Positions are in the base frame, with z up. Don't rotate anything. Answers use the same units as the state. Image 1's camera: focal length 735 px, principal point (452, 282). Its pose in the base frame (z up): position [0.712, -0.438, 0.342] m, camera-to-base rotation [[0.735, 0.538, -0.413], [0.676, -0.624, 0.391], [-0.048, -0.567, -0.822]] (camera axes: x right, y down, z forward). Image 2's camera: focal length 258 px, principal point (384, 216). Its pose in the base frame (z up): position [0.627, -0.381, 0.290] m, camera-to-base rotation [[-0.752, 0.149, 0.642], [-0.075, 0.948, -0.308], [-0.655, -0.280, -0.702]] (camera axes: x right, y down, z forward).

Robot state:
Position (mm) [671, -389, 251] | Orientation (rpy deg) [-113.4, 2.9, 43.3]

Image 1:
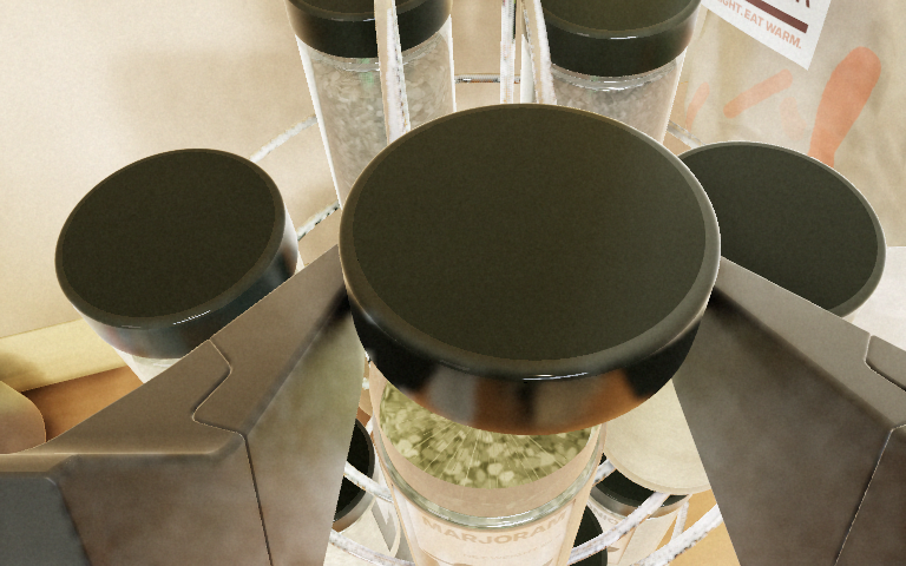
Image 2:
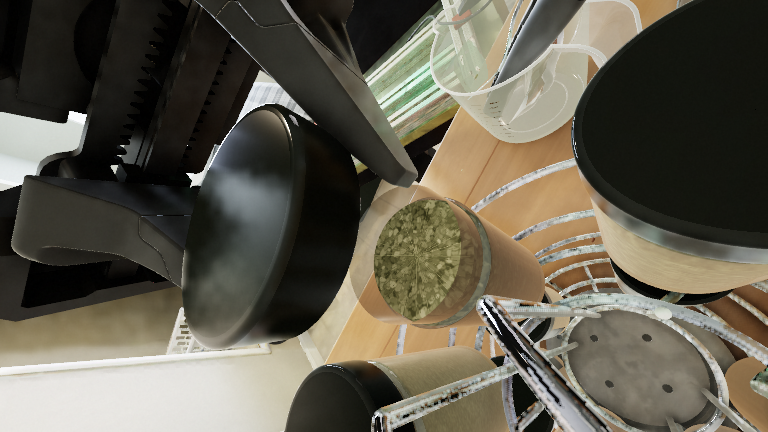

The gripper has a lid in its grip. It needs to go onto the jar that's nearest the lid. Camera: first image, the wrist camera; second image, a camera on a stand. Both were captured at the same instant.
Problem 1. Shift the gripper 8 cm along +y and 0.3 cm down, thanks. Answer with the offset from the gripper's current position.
[0, 80, -3]
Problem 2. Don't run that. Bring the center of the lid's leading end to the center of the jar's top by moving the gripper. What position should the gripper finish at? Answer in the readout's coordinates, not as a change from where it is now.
[665, -390, 209]
